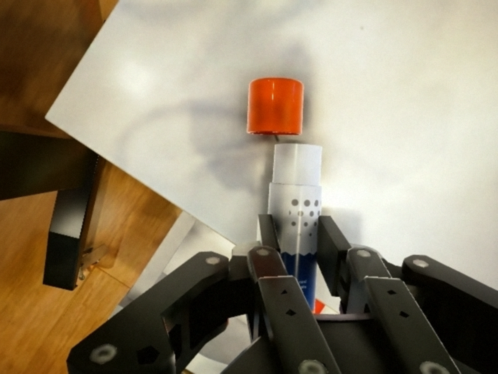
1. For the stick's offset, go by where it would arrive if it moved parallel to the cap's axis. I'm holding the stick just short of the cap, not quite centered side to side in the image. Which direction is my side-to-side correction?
Leftward.
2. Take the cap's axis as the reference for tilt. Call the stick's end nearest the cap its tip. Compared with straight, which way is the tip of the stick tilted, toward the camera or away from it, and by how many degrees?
Away from the camera, 4°
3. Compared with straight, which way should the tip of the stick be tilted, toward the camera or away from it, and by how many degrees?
Toward the camera, 4°
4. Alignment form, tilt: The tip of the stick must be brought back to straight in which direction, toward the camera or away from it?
The tip must be brought back 4° toward the camera.
